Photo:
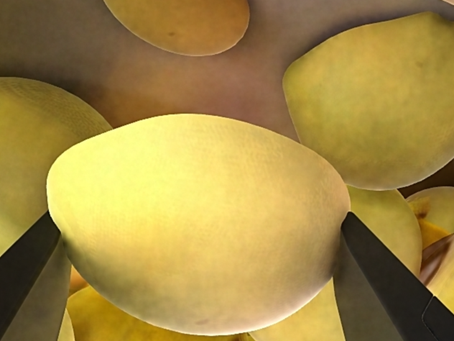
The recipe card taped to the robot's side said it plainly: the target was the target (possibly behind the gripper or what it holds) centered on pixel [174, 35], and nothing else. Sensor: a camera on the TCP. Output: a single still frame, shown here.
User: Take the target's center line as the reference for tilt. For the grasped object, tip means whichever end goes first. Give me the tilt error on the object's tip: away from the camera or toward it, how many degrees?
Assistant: Away from the camera, 5°
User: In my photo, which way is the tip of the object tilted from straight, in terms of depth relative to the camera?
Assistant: Away from the camera
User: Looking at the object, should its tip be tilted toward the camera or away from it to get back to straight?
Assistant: toward
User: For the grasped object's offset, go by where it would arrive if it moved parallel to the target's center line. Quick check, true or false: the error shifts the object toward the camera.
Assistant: False
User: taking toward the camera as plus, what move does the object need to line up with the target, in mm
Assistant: +6.7 mm
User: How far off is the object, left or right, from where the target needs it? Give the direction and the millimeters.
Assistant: 6.8 mm right
